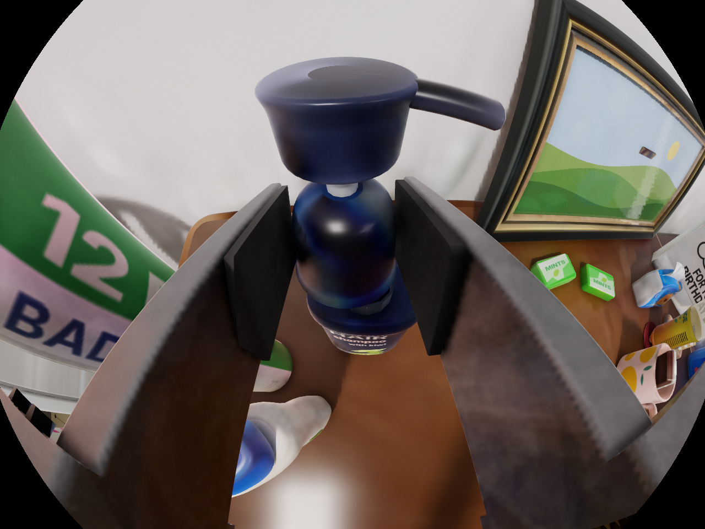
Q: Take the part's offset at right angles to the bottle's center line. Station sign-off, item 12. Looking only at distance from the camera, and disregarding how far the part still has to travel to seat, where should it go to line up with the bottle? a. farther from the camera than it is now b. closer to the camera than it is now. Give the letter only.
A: a
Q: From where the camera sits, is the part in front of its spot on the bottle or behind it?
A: in front
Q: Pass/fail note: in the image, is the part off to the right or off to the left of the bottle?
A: Off to the left
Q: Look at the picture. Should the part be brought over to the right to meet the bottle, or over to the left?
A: right
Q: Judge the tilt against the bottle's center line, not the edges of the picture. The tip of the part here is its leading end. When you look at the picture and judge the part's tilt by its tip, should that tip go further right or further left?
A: The tip should go further right.
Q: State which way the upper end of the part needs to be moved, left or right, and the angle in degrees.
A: Left, 2 degrees
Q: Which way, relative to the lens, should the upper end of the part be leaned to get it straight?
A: Toward the lens
